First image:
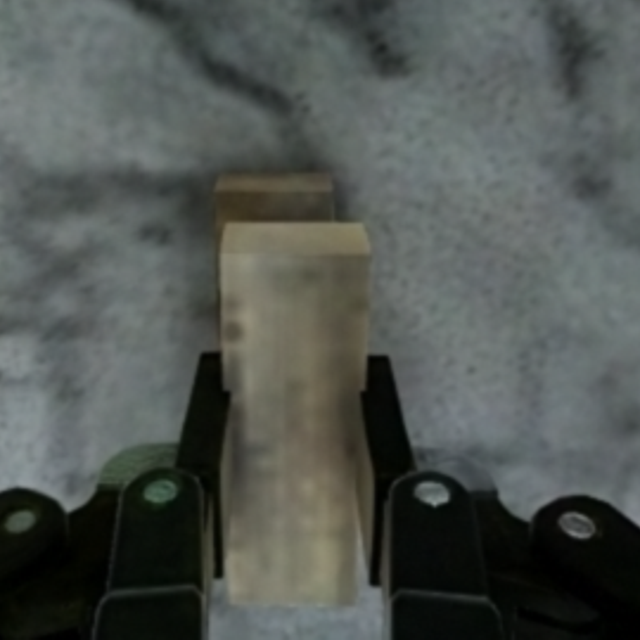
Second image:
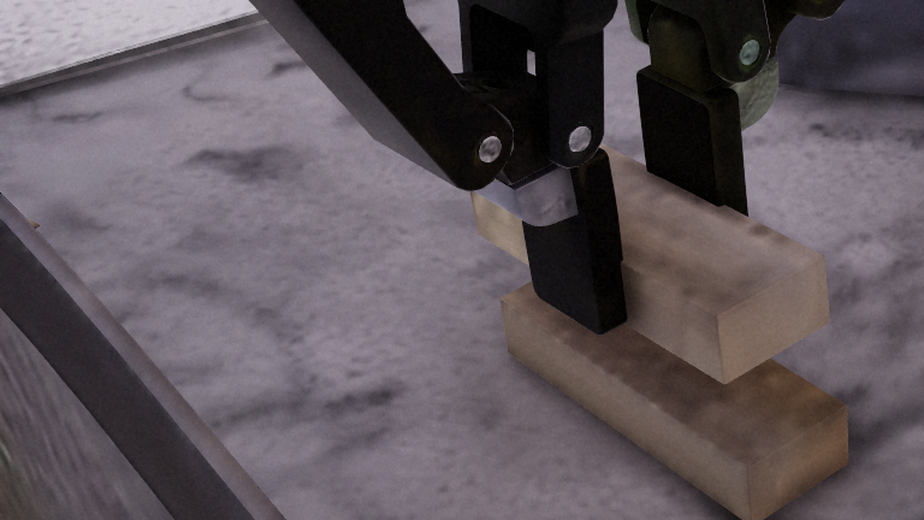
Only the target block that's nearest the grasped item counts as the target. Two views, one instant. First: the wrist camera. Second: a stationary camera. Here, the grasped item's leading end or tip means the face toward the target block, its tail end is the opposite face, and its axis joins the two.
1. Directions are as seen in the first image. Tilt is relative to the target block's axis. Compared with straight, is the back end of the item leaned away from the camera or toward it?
Away from the camera
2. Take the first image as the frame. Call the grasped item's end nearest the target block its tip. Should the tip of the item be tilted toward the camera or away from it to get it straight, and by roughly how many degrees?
Away from the camera, 3°
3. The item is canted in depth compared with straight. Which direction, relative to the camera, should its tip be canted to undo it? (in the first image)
Away from the camera
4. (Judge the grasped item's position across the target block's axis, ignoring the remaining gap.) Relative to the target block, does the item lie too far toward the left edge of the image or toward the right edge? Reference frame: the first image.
It lies too far toward the right edge.
